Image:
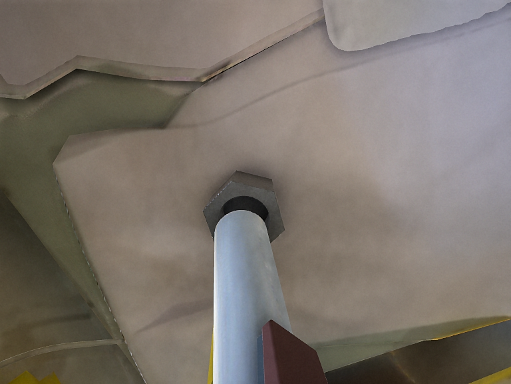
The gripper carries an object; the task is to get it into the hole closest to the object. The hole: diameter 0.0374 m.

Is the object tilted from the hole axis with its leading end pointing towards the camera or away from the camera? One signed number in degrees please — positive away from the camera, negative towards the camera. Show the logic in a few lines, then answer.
If it were straight, the object would be seen about 26° from end-on
It's seen about 32° from end-on
Its rear end leans 32 - 26 = 6° away from the camera, so its leading end points towards the camera
Final answer: -6

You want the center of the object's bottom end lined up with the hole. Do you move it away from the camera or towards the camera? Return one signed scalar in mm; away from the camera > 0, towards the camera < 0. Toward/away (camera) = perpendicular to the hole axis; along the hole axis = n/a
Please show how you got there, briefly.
Leading end at [240, 231], hole at [244, 220]
Gap along the axis ≈ 5.2 mm
Pushed straight in, it lands at [241, 227]
Its miss has a component of 7.6 px away from the camera
Scale that way ≈ 1.28 px/mm
Offset = 7.6 / 1.28 = 5.9 mm
Final answer: -5.9

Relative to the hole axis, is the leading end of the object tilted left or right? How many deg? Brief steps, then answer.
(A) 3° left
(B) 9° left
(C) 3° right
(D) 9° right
Leading end at [240, 231]
50 mm back along its center line: [246, 282]
If it were straight, that would be at [233, 273]
The difference has a component of 15.0 px right
At about 1.94 px/mm, that's 15.0 / 1.94 = 7.7 mm
Its rear end leans asin(7.7 / 50) = 9° that way, so its leading end points left
Final answer: B

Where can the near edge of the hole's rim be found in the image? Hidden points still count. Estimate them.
[248, 196]

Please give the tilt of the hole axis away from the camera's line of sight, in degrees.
23

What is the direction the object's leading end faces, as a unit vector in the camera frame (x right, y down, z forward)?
[-0.12, -0.38, 0.92]
